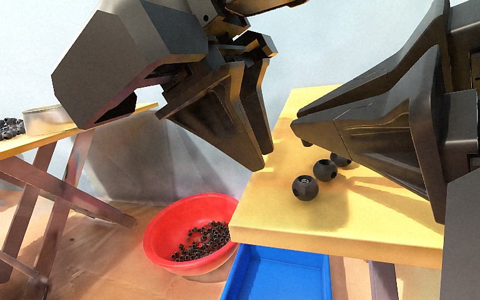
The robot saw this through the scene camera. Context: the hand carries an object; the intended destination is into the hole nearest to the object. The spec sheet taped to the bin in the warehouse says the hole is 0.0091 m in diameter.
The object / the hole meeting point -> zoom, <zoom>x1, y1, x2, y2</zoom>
<zoom>260, 120, 360, 220</zoom>
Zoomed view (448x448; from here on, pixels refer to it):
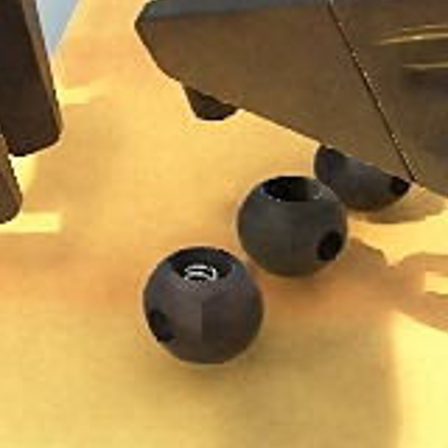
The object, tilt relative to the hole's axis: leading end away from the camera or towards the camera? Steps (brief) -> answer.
If it were straight, the object would be seen about 68° from end-on
It's seen about 48° from end-on
Its top leans 68 - 48 = 20° towards the camera, so its leading end points away from the camera
=> Away
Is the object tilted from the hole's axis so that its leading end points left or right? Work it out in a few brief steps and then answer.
Leading end at [218, 104]
10 mm back along its center line: [199, 55]
If it were straight, that would be at [217, 40]
The difference has a component of 18.3 px left
At about 7.3 px/mm, that's 18.3 / 7.3 = 2.5 mm
Its top leans asin(2.5 / 10) = 14° that way, so its leading end points right
=> Right
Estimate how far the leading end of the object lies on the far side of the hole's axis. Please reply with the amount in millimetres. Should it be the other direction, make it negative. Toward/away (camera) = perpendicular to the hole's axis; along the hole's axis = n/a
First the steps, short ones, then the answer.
Leading end at [218, 104], hole at [201, 263]
Gap along the axis ≈ 22.5 mm
Pushed straight in, it lands at [220, 237]
Its miss has a component of 26.8 px away from the camera
Scale that way ≈ 3.29 px/mm
Offset = 26.8 / 3.29 = 8.1 mm
=> 8.1
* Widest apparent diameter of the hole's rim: 63 px
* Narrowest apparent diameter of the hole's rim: 31 px
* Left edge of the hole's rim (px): [170, 262]
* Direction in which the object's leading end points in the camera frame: [0.45, 0.68, 0.57]
